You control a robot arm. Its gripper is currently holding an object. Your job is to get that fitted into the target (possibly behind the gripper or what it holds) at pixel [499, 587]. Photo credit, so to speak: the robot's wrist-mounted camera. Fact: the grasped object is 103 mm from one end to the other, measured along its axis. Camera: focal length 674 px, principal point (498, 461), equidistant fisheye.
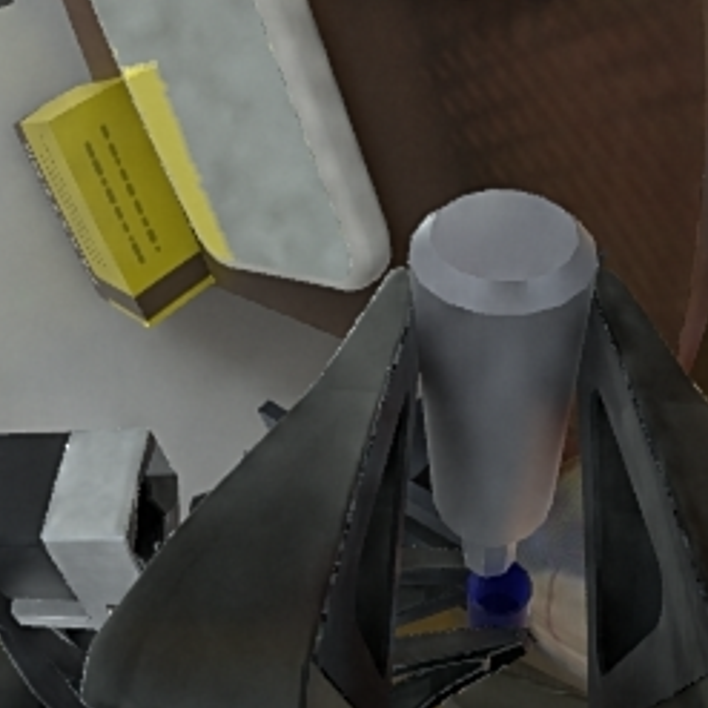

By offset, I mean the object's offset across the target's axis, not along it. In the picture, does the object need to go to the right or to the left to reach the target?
It needs to go to the right.
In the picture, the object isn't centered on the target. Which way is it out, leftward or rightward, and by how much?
Leftward, 3.5 mm
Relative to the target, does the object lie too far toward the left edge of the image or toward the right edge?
It lies too far toward the left edge.
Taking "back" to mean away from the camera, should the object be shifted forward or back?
forward
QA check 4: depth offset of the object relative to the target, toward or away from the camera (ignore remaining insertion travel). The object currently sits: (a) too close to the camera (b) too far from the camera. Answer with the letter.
b
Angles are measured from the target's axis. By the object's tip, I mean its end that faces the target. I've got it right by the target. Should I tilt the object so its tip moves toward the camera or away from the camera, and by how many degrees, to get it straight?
Tip toward the camera, 5°
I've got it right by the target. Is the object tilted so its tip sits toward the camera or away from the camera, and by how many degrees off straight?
Tip away from the camera, 5°
